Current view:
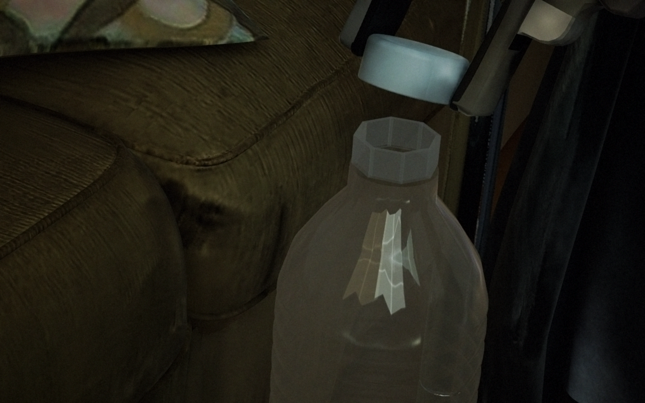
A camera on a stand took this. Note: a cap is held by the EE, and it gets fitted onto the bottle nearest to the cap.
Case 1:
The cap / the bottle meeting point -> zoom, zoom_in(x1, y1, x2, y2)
zoom_in(330, 20, 490, 180)
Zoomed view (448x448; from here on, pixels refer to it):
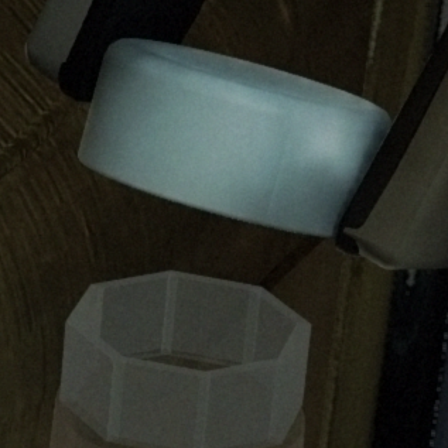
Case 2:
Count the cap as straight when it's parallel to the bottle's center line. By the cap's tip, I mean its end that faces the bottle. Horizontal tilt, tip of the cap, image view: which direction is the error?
Left
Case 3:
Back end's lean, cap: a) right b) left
a
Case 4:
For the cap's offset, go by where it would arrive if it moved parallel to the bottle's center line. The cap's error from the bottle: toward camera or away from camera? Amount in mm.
Away from camera, 11.7 mm.
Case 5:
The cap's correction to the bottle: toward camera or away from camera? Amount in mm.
Toward camera, 11.7 mm.
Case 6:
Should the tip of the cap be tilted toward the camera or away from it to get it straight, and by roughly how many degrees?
Away from the camera, 17°
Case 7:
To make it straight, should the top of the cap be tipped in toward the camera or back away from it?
It should be tipped 17 degrees in toward the camera.
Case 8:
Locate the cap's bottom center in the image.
(219, 198)
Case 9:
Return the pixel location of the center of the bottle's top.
(189, 321)
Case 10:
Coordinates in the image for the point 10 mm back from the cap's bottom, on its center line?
(245, 102)
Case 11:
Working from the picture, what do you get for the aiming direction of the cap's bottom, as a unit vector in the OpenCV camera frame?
[-0.25, 0.95, 0.21]
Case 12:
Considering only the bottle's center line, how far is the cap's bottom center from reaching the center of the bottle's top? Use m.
0.0086 m
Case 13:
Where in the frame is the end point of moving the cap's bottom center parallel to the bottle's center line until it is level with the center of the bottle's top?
(211, 274)
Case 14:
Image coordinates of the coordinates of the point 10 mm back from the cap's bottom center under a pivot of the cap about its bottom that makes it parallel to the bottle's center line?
(229, 106)
